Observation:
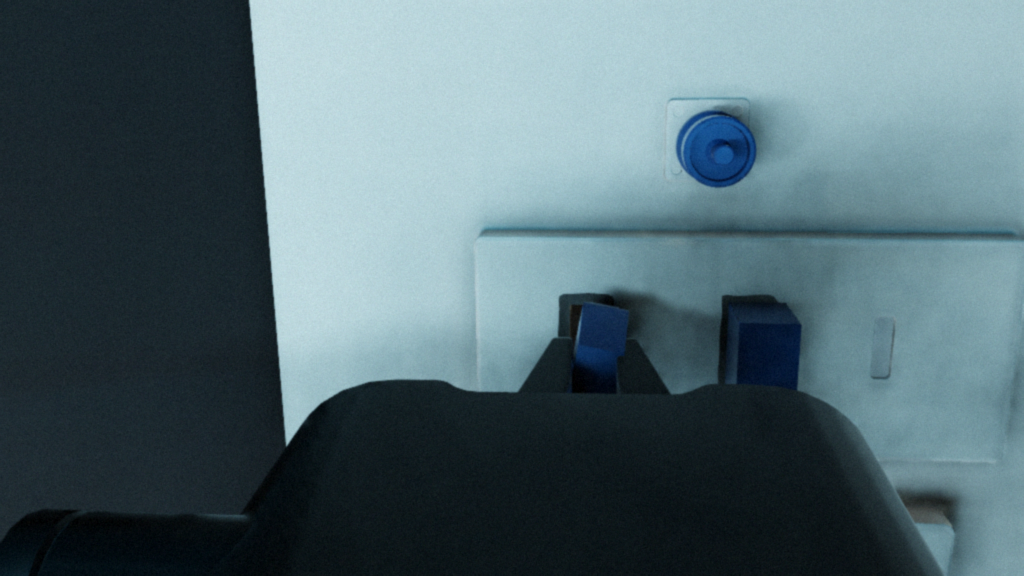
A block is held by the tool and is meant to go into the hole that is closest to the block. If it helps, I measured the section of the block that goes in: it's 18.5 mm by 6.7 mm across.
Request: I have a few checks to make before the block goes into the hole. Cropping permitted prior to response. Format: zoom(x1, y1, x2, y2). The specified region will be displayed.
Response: zoom(500, 270, 660, 430)
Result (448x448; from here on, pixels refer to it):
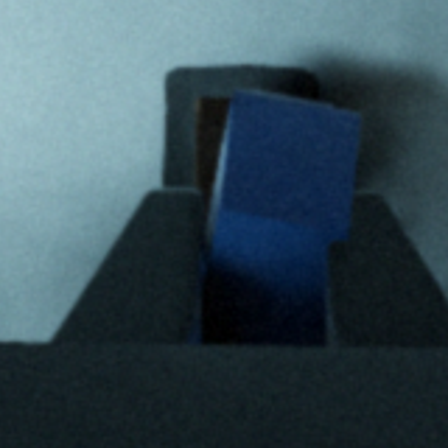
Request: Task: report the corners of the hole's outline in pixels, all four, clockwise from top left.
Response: (193, 95), (287, 97), (285, 328), (193, 326)
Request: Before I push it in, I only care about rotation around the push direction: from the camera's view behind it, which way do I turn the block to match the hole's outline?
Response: Counterclockwise
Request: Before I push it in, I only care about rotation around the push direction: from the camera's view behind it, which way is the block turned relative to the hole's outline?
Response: Clockwise
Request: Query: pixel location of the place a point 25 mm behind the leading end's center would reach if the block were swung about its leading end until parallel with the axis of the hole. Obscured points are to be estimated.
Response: (263, 319)
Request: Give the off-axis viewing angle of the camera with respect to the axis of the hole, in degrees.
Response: 18.2°
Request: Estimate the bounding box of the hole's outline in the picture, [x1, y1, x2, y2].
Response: [193, 95, 287, 328]
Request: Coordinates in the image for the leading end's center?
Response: (269, 208)
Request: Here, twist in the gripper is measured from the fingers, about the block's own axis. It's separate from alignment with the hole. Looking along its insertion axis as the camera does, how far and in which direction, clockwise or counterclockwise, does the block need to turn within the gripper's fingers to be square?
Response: It needs to turn 11.0° counterclockwise in the fingers.
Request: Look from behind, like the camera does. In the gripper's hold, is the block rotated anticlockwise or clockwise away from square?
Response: It's rotated clockwise by 11.0 degrees.
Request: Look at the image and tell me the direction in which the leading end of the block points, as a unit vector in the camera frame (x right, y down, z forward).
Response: [0.09, -0.15, 0.98]
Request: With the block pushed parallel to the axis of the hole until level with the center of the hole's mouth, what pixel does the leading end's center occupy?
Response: (270, 203)
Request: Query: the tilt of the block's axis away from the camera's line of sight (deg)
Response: 12.6°
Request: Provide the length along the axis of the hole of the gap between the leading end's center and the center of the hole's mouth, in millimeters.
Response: 1.4 mm
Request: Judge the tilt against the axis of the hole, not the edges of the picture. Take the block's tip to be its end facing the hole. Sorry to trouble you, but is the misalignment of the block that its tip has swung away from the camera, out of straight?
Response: Yes
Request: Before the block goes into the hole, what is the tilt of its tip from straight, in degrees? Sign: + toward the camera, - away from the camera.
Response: -5.5°
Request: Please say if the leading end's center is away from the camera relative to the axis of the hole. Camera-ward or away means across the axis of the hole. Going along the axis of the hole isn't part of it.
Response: no
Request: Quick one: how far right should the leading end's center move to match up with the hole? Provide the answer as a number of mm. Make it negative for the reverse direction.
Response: -2.3
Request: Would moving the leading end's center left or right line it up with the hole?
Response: left
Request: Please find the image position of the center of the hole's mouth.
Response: (240, 213)
